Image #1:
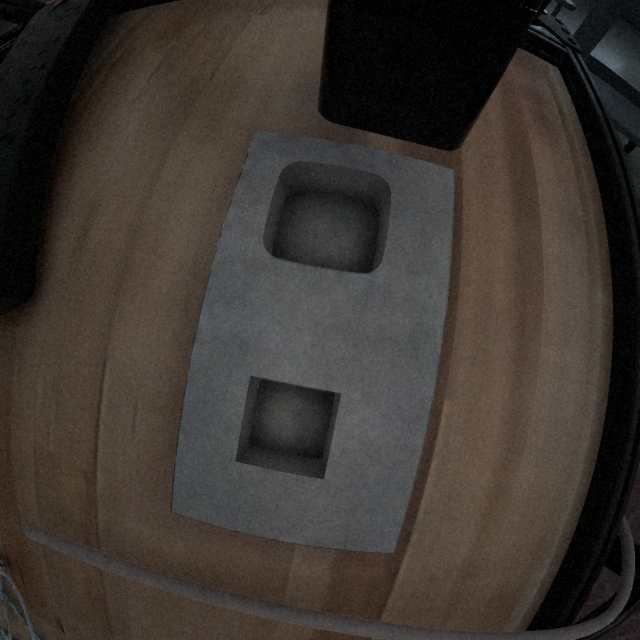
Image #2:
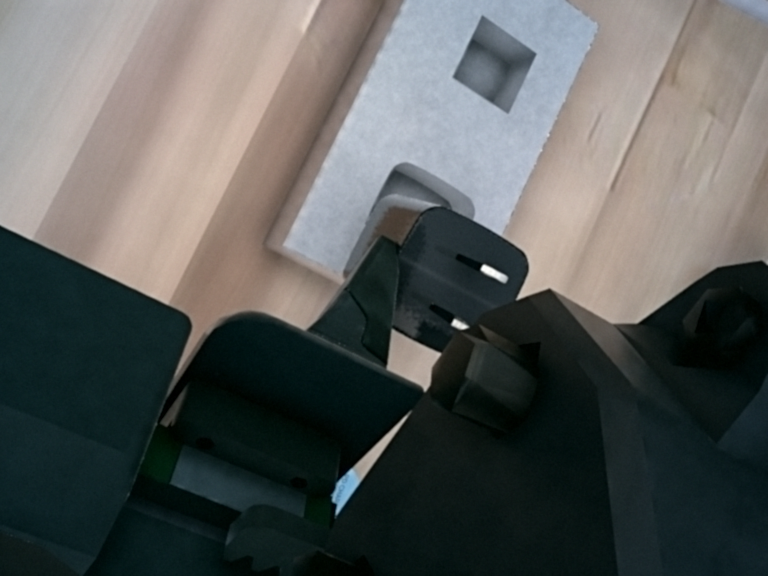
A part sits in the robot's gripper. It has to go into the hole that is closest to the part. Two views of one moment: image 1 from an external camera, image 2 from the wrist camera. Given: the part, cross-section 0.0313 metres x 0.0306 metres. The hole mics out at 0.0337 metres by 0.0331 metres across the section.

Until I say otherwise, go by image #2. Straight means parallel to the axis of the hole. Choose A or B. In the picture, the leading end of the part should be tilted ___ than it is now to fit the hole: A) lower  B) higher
A
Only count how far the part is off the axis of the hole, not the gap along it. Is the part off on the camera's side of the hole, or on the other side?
the camera's side
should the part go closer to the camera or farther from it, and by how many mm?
farther from the camera, 16 mm
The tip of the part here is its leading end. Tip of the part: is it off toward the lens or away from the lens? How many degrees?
Away from the lens, 5°
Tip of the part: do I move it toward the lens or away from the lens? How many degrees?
Toward the lens, 5°
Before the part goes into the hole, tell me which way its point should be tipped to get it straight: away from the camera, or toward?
Toward
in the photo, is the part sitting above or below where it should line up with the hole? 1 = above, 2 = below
2
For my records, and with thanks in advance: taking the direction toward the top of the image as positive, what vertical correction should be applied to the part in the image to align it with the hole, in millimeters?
+11 mm
